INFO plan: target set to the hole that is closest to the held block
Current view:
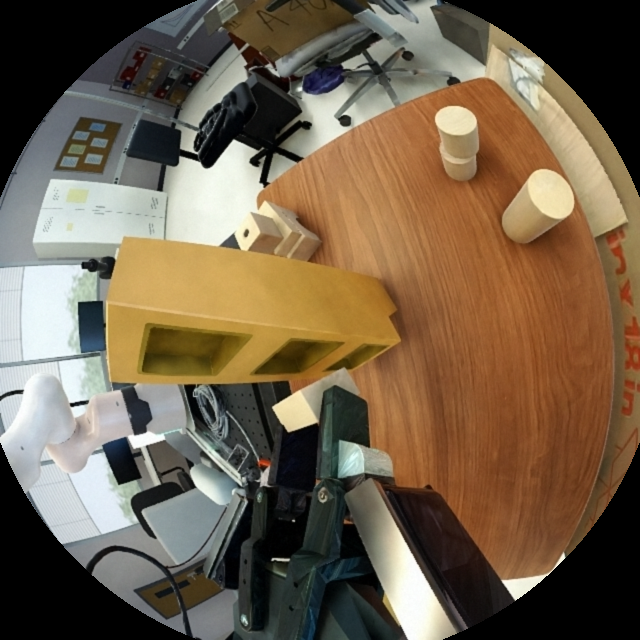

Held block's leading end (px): (306, 388)
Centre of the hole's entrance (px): (296, 359)
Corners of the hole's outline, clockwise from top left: (251, 374), (291, 340), (341, 343), (300, 372)
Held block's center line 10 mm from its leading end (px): (317, 406)
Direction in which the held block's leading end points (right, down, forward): [-0.49, -0.83, 0.26]
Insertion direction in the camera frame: [-0.34, -0.83, 0.44]
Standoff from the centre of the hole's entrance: 15.0 mm
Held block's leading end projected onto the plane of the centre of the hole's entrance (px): (296, 359)

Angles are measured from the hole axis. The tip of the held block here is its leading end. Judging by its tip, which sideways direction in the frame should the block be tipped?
Right

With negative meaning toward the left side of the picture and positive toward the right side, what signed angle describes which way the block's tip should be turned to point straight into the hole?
+9°

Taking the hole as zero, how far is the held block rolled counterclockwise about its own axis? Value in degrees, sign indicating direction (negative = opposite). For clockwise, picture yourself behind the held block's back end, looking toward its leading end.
11

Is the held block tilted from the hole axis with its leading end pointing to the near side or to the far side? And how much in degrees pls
10° to the near side

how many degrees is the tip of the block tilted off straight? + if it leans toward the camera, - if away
+10°
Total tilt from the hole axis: 13°
